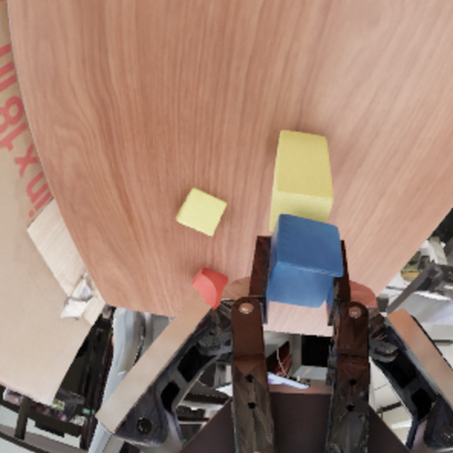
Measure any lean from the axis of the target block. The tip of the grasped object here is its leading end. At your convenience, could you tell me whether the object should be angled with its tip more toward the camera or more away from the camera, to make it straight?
Toward
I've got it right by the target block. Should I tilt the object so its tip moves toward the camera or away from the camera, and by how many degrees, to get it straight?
Tip toward the camera, 3°
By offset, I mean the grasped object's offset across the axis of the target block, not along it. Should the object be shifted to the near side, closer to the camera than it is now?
Yes
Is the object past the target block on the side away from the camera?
Yes
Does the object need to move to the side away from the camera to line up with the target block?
No
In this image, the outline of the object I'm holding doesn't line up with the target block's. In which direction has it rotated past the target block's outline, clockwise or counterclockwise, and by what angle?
Clockwise, 8°.
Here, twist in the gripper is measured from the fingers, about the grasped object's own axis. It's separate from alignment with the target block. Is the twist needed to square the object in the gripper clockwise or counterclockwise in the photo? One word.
counterclockwise
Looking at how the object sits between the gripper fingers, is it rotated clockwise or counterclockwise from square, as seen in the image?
Clockwise
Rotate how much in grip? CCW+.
+14°
